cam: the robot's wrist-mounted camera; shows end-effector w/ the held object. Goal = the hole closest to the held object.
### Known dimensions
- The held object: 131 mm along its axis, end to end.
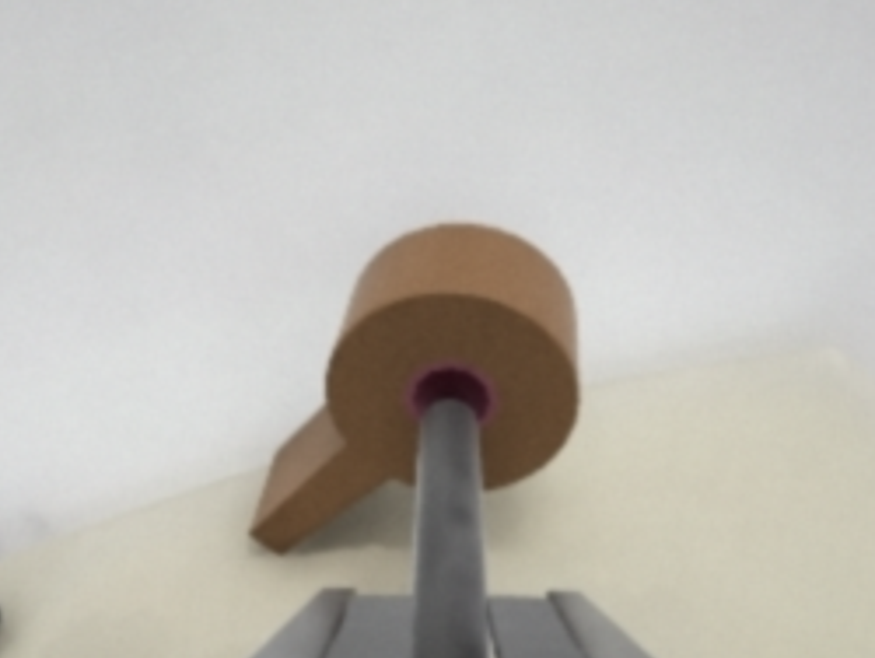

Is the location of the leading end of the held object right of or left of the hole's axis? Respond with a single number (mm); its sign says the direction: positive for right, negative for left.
0.2

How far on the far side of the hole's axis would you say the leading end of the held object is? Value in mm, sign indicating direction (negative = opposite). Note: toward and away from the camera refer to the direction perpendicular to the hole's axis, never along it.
0.2

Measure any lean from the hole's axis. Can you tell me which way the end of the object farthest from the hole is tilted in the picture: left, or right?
Right

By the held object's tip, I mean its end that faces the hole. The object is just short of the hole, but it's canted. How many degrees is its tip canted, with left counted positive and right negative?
+3°

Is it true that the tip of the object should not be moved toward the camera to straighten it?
No

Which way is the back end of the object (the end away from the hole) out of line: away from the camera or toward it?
Toward it
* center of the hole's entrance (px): (451, 399)
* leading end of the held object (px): (449, 420)
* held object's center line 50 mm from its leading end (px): (449, 551)
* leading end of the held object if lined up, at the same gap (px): (448, 420)
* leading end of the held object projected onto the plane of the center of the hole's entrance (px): (451, 400)
